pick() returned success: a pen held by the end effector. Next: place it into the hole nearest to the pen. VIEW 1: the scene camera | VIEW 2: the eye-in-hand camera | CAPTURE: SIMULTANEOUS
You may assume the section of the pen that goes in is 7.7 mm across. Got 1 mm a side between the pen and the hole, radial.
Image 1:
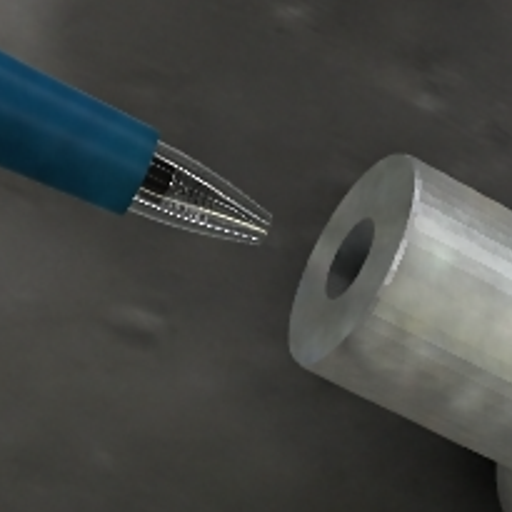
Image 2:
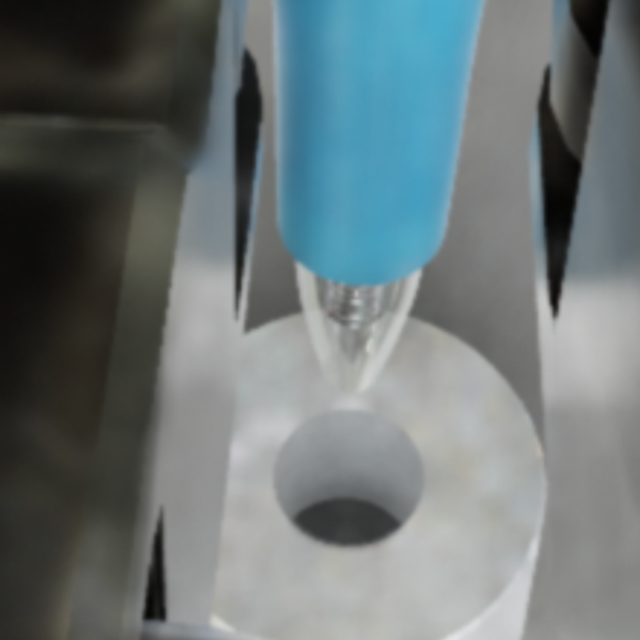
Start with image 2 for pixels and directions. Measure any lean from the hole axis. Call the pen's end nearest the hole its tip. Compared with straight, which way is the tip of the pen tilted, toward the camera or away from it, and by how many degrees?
Toward the camera, 7°
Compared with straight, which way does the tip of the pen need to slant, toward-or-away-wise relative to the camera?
Away from the camera
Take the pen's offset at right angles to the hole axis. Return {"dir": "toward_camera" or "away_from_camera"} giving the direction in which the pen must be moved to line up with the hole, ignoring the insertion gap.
{"dir": "toward_camera"}
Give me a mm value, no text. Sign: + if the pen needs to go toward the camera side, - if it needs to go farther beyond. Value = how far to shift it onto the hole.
2.5
